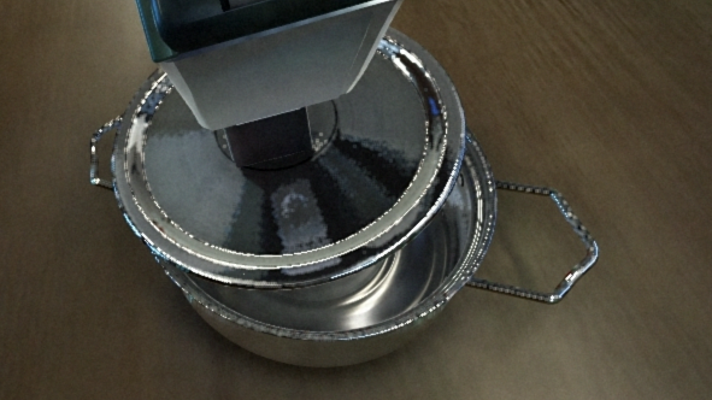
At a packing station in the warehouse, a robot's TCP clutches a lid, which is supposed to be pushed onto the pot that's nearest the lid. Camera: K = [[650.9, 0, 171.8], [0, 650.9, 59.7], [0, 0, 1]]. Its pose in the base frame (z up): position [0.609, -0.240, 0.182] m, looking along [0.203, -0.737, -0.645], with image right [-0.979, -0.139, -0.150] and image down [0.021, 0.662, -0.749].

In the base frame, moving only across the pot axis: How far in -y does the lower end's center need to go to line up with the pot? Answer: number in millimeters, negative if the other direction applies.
-6.0

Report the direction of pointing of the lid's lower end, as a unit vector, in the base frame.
[-0.13, -0.04, -0.99]

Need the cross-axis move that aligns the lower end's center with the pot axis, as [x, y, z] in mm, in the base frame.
[-8.0, 6.0, 0.0]

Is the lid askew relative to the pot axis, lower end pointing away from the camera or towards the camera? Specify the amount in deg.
away, 2.3°

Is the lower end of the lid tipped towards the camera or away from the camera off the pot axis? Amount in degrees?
away, 2.3°

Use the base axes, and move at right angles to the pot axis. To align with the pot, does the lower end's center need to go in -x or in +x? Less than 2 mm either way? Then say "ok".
-x

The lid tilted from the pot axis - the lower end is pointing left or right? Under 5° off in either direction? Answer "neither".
right

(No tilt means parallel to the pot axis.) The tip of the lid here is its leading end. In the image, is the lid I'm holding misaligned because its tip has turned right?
Yes

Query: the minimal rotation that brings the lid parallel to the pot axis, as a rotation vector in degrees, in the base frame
[3, -8, 0]

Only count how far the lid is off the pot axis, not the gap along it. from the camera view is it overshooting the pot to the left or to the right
to the left

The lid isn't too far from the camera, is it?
Yes, it is.

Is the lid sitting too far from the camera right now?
Yes

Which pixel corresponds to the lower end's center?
(276,129)

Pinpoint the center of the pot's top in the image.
(306,170)

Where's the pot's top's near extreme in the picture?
(317,342)

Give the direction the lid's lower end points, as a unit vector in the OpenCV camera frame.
[0.28, 0.71, 0.65]

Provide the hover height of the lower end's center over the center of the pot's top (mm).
11.2 mm

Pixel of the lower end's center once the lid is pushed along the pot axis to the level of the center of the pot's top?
(278,154)

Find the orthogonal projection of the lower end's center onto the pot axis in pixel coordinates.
(305,145)
